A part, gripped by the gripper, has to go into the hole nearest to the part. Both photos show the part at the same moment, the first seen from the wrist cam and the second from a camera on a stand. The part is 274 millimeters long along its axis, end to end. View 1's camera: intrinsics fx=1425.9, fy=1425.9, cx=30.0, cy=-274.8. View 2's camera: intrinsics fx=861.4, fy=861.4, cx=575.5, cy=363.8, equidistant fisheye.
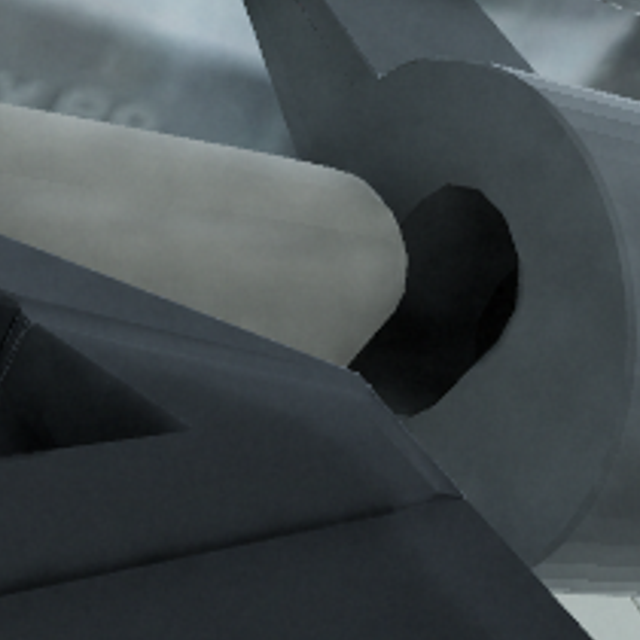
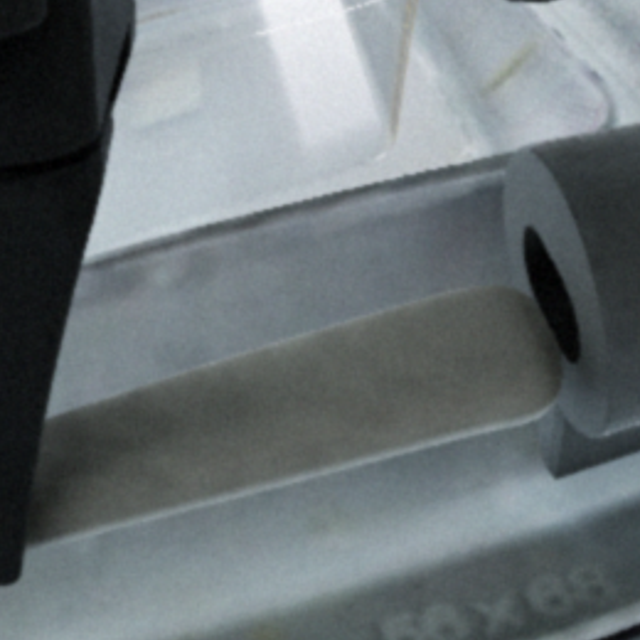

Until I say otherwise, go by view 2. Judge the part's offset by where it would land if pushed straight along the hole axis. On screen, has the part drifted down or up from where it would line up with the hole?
Down
